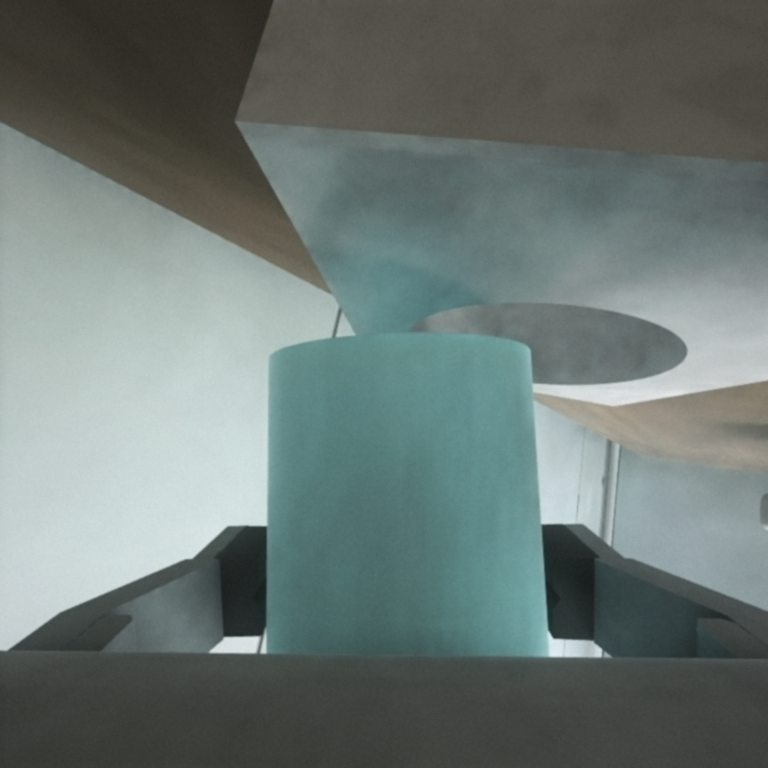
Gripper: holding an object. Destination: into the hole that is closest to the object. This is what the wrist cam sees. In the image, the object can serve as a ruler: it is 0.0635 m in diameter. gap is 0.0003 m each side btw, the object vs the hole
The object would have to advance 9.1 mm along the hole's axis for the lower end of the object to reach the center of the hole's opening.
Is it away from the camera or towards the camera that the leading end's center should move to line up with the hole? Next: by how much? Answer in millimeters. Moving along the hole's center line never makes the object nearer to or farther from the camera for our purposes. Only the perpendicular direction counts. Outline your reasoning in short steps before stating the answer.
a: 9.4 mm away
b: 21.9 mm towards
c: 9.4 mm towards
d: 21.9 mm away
Leading end at (397, 361), hole at (523, 355)
Gap along the axis ≈ 9.1 mm
Pushed straight in, it lands at (403, 329)
Its miss has a component of 11.3 px towards the camera
Scale that way ≈ 1.2 px/mm
Offset = 11.3 / 1.2 = 9.4 mm
So: a
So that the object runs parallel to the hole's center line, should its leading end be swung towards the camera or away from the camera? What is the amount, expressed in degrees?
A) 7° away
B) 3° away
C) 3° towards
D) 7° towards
A
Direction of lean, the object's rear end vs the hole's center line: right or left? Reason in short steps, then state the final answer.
Leading end at (397, 361)
50 mm back along its center line: (402, 560)
If it were straight, that would be at (356, 562)
The difference has a component of 41.3 px right
At about 4.1 px/mm, that's 41.3 / 4.1 = 10.1 mm
Its rear end leans asin(10.1 / 50) = 12° that way, so its leading end points left
So: Right
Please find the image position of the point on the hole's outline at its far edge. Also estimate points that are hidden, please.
(503, 379)
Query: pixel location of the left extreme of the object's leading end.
(287, 368)
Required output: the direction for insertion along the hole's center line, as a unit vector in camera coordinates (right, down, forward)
[0.20, -0.97, 0.15]
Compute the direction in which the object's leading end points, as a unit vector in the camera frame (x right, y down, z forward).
[-0.02, -1.00, 0.08]
